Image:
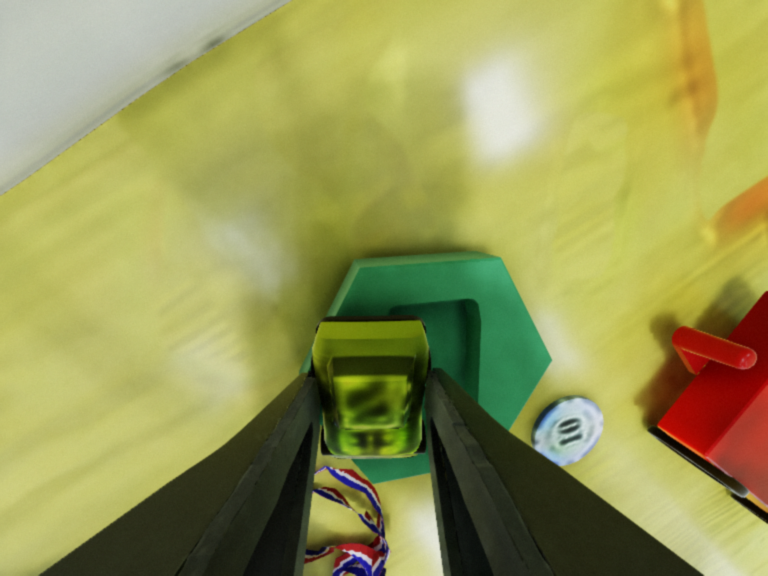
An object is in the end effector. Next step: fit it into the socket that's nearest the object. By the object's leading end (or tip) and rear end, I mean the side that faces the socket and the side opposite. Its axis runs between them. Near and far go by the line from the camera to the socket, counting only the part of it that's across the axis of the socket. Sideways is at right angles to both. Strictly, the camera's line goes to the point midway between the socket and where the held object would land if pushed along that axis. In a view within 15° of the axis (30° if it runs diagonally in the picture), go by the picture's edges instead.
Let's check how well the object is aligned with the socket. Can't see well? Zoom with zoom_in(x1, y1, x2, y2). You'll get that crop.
zoom_in(190, 190, 550, 550)
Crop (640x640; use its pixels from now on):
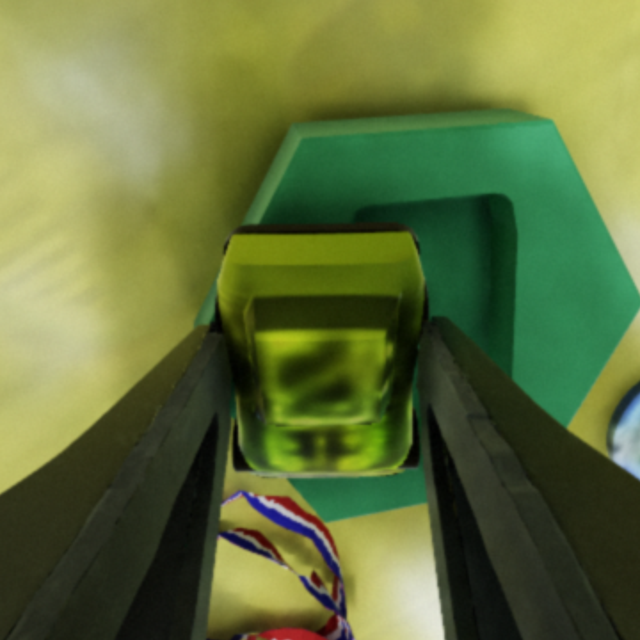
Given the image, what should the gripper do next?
Tilt the object's rear end 13° right and 5° to the near side, pivoting on its leading end. Move the object 21 mm right and 13 mm to the far side. Then slide it straight in.
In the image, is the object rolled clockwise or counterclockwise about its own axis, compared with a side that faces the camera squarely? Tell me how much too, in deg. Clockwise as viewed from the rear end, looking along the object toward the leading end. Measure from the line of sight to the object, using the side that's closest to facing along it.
2° counterclockwise
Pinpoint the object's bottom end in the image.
x=325, y=354
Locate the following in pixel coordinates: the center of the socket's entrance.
x=433, y=333
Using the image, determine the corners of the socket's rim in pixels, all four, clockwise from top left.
x=342, y=207, x=519, y=190, x=509, y=439, x=354, y=467
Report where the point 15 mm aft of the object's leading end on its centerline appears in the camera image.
x=323, y=418
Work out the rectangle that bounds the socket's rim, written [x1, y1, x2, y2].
[342, 190, 519, 467]
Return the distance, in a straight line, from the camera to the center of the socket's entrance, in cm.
12.3 cm
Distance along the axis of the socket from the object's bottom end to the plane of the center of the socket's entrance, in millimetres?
8 mm
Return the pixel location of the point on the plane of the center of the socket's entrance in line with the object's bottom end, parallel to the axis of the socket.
x=319, y=332
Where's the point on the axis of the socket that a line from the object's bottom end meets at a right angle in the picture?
x=447, y=354
